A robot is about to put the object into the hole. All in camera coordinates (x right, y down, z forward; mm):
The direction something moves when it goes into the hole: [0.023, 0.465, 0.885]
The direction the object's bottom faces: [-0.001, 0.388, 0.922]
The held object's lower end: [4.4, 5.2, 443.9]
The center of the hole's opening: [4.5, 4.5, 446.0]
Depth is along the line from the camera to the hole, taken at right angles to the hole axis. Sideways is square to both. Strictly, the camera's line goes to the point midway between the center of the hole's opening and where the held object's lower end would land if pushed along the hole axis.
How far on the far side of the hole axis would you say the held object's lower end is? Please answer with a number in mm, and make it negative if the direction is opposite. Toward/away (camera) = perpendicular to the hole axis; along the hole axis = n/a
-1.6
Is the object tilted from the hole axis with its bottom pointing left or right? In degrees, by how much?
1 degree left
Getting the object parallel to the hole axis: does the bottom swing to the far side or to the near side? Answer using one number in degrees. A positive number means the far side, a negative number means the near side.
-5
